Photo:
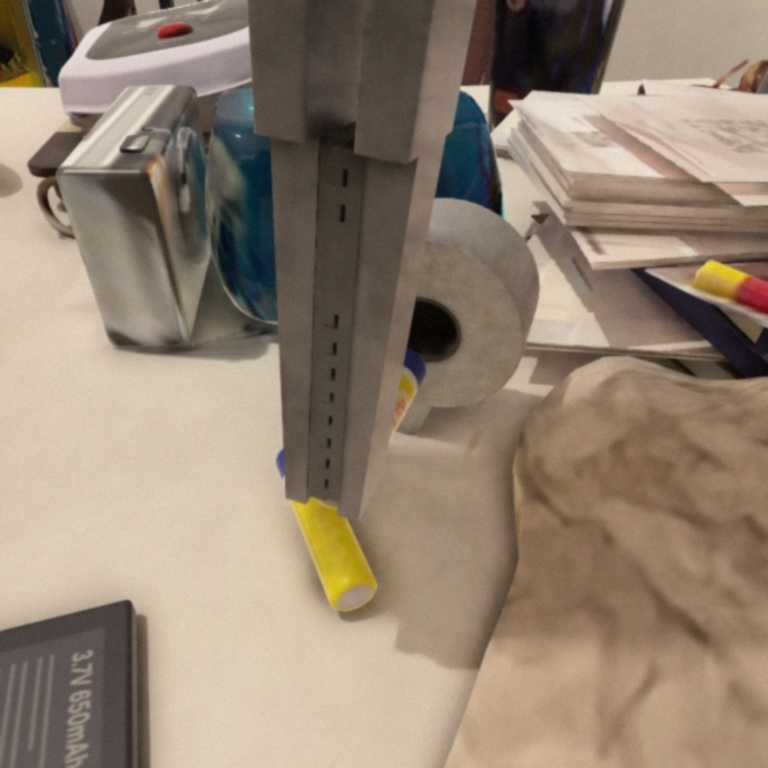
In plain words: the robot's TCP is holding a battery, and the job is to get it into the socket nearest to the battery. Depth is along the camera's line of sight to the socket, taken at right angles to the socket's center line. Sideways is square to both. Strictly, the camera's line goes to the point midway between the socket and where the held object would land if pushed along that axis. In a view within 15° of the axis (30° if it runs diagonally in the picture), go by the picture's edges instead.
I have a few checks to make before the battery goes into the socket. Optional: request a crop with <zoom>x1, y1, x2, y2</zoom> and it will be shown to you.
<zoom>340, 280, 470, 410</zoom>
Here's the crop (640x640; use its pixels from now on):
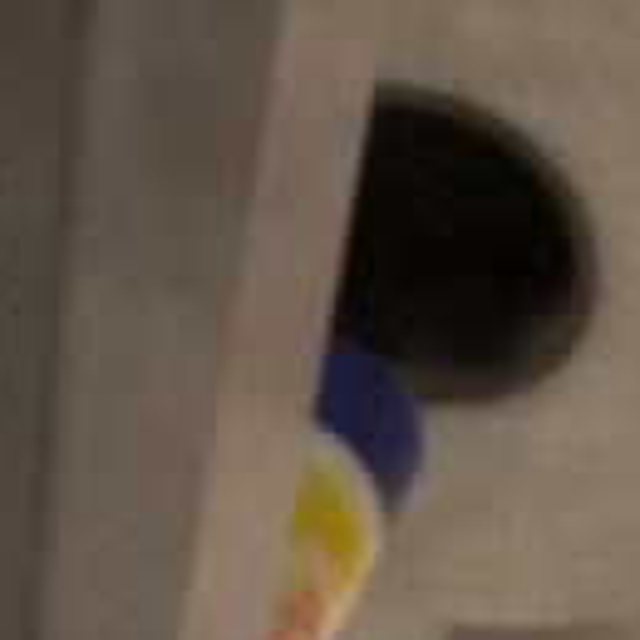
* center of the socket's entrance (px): (413, 250)
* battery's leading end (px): (332, 405)
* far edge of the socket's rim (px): (351, 363)
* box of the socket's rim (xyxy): [257, 105, 573, 387]
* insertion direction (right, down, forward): [0.34, -0.59, 0.73]
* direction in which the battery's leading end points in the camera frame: [0.34, -0.53, 0.78]
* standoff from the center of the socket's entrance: 10.9 mm
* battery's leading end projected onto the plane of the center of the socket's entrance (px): (400, 280)
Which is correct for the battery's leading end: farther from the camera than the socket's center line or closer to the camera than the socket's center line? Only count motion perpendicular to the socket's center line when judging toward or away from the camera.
farther
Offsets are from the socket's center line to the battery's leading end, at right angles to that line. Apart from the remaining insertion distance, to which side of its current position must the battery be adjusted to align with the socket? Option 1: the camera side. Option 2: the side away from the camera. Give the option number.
1
